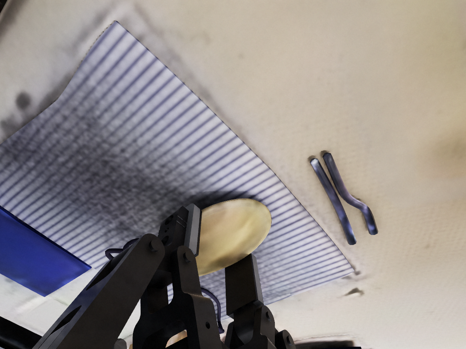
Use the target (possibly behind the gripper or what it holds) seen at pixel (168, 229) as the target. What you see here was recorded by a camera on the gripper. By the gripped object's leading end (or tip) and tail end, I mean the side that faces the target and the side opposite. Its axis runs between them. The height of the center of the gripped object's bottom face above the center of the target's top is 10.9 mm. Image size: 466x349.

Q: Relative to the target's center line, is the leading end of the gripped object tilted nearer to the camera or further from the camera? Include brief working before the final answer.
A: Leading end at [216, 236]
10 mm back along its center line: [217, 247]
If it were straight, that would be at [213, 248]
The difference has a component of 1.9 px nearer to the camera
At about 1.09 px/mm, that's 1.9 / 1.09 = 1.7 mm
Its tail end leans asin(1.7 / 10) = 10° that way, so its leading end points further from the camera
So: further
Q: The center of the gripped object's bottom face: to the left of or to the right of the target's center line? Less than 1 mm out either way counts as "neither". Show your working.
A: Leading end at [216, 236], target at [168, 229]
Gap along the axis ≈ 10.9 mm
Pushed straight on, it lands at [218, 224]
Its miss has a component of 46.3 px to the right
Scale that way ≈ 1.45 px/mm
Offset = 46.3 / 1.45 = 31.9 mm
So: right
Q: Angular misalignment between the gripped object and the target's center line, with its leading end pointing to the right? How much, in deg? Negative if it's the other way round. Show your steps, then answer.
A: Leading end at [216, 236]
10 mm back along its center line: [217, 247]
If it were straight, that would be at [213, 248]
The difference has a component of 2.9 px to the right
At about 1.62 px/mm, that's 2.9 / 1.62 = 1.8 mm
Its tail end leans asin(1.8 / 10) = 10° that way, so its leading end points to the left
So: -10
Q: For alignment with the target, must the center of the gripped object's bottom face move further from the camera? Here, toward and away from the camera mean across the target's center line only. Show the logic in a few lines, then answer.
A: Leading end at [216, 236], target at [168, 229]
Gap along the axis ≈ 10.9 mm
Pushed straight on, it lands at [218, 224]
Its miss has a component of 18.1 px nearer to the camera
Scale that way ≈ 1.01 px/mm
Offset = 18.1 / 1.01 = 17.9 mm
So: yes
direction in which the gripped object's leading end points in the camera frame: [-0.13, -0.46, 0.88]
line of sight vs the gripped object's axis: 40°
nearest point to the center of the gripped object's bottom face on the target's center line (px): [163, 241]
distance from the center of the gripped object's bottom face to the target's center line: 36.6 mm
